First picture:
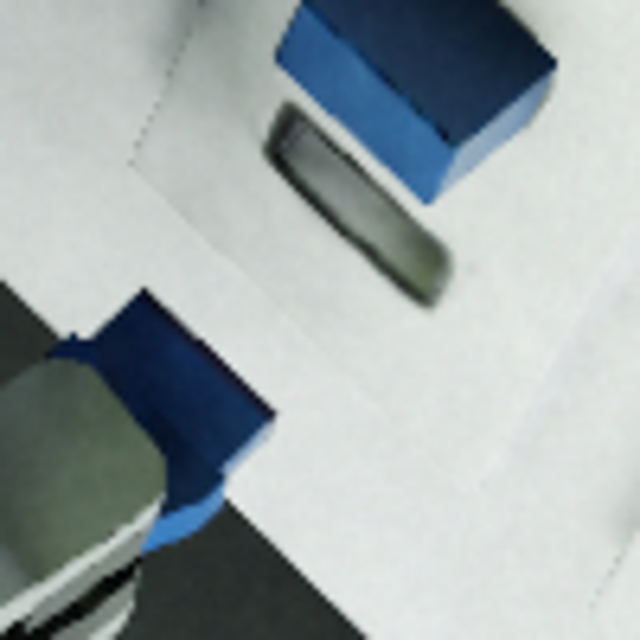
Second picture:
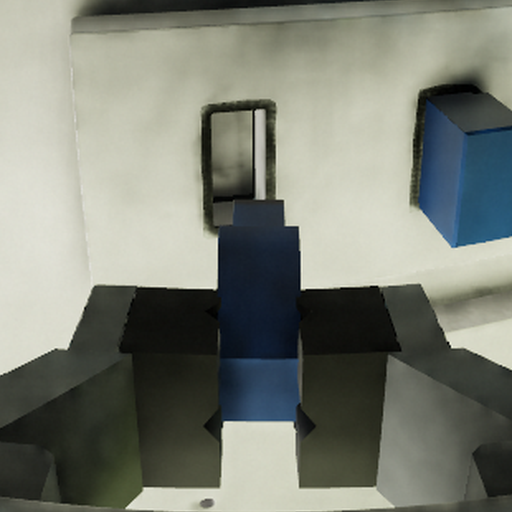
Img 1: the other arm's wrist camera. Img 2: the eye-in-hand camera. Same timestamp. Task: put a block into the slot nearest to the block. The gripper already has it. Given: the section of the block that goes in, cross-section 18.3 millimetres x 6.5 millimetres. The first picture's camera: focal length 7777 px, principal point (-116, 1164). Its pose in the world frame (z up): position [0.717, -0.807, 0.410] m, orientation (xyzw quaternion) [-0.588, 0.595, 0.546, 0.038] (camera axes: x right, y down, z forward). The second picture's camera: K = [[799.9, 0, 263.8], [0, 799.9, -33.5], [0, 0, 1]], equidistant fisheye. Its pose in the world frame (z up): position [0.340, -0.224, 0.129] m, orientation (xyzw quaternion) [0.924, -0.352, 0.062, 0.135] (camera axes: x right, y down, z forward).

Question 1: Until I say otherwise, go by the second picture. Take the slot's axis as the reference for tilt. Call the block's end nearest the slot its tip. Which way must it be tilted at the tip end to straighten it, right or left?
left
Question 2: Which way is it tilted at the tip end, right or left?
right
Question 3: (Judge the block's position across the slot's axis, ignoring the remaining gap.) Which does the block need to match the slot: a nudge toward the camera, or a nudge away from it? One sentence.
It needs a nudge toward the camera.
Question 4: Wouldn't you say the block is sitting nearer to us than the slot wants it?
No
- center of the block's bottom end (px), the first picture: (208, 360)
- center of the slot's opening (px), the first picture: (358, 207)
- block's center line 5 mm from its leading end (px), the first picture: (172, 394)
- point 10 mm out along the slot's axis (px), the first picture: (290, 264)
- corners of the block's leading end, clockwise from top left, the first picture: (144, 284), (279, 413), (272, 435), (137, 307)
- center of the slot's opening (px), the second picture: (239, 170)
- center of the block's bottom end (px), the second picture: (258, 257)
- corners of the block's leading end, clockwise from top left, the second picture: (233, 199), (283, 199), (280, 310), (234, 310)
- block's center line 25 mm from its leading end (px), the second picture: (258, 383)
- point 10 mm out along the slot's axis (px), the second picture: (251, 200)
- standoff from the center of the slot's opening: 23 mm
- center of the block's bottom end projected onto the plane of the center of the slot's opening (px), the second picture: (228, 181)
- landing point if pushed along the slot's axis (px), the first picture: (366, 228)
